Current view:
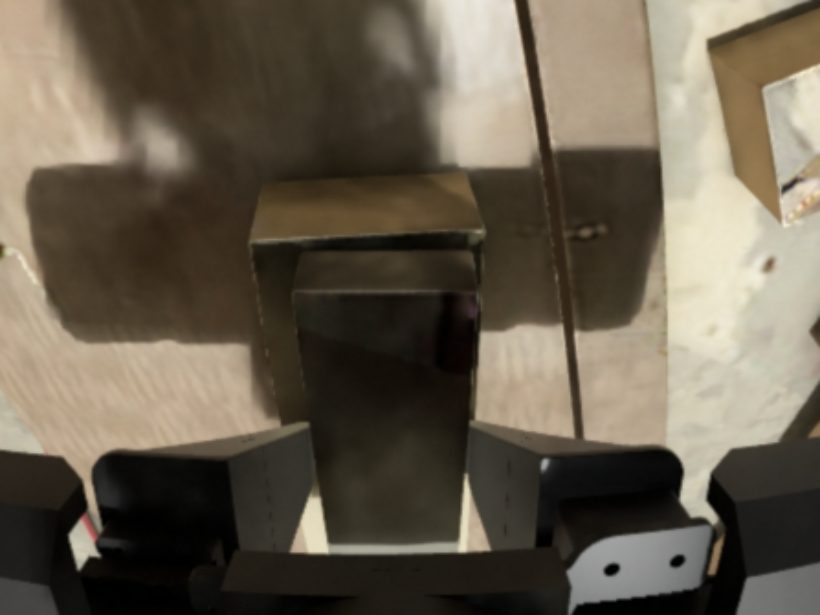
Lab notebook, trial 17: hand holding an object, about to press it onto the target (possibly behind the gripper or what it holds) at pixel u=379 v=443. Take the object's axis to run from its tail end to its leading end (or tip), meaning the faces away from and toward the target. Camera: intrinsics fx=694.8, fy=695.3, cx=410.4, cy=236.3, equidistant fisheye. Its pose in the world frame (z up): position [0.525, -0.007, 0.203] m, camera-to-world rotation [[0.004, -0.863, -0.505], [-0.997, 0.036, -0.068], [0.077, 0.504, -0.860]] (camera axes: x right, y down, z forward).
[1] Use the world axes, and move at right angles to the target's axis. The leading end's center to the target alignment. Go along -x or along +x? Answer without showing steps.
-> -x

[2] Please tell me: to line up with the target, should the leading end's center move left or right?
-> left

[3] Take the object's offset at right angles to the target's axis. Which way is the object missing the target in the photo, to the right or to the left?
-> It's missing it to the right.

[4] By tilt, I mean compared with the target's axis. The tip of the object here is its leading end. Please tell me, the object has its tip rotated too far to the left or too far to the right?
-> Too far to the right.

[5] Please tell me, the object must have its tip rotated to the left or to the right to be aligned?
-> To the left.

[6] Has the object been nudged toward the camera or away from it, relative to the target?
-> Toward it

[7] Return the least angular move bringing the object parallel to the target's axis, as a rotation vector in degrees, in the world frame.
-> [4, 0, 0]

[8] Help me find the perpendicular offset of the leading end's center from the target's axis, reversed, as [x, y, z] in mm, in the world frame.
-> [-18.2, 3.6, 0.0]

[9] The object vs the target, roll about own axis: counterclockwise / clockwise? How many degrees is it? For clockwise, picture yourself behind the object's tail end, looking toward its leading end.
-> clockwise, 1°

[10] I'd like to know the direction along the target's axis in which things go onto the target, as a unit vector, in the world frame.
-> [0.00, 0.00, -1.00]

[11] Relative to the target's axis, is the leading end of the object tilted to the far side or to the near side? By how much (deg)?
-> 0°

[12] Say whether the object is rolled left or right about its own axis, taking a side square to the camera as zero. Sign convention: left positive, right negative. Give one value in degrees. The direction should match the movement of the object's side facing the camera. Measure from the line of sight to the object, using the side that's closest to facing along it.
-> +2
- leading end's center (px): (390,410)
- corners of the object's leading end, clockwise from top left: (300,249), (472,248), (455,520), (333,520)
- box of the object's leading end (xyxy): [300, 248, 472, 520]
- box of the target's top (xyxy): [245, 227, 487, 574]
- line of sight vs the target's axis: 47°
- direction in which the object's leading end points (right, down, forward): [0.00, -0.51, 0.86]
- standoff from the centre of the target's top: 3.8 mm
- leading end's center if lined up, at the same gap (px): (380,452)
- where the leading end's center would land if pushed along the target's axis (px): (390,401)
